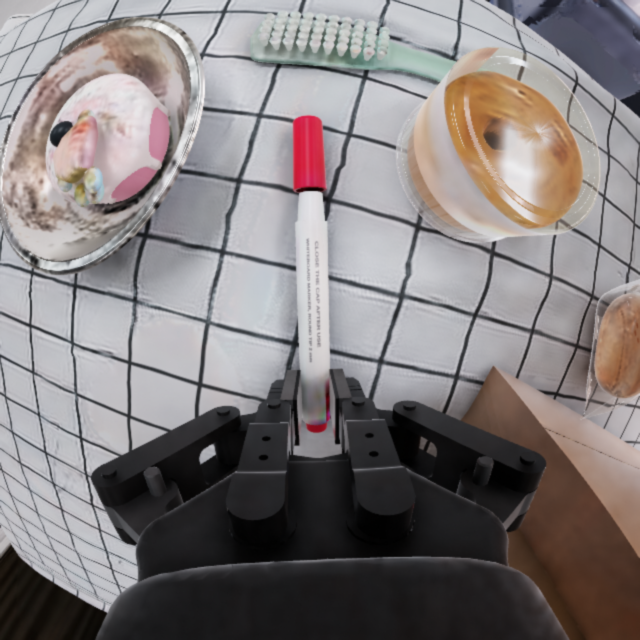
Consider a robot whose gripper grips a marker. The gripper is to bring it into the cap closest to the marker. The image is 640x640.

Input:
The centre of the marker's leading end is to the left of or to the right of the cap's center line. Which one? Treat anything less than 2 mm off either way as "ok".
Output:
ok
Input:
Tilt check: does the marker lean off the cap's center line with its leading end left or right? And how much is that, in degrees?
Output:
right, 1°
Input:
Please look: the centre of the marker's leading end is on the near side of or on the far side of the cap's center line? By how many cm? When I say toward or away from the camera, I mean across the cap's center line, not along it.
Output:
Hard to tell from this view: somewhere between 0.60 cm to the near side and 0.40 cm to the far side. I'd look again from closer, or from another side.
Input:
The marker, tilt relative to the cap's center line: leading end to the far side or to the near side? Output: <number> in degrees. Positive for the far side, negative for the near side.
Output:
+1
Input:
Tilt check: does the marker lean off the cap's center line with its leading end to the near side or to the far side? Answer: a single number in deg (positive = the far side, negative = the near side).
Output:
+1
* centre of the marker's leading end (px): [310, 193]
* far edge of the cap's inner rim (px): [310, 192]
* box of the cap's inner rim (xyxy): [295, 187, 324, 193]
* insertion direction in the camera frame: [-0.04, -0.98, -0.20]
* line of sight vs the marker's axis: 77°
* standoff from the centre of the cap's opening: 0.19 cm
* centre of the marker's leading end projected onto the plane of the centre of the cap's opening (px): [310, 189]
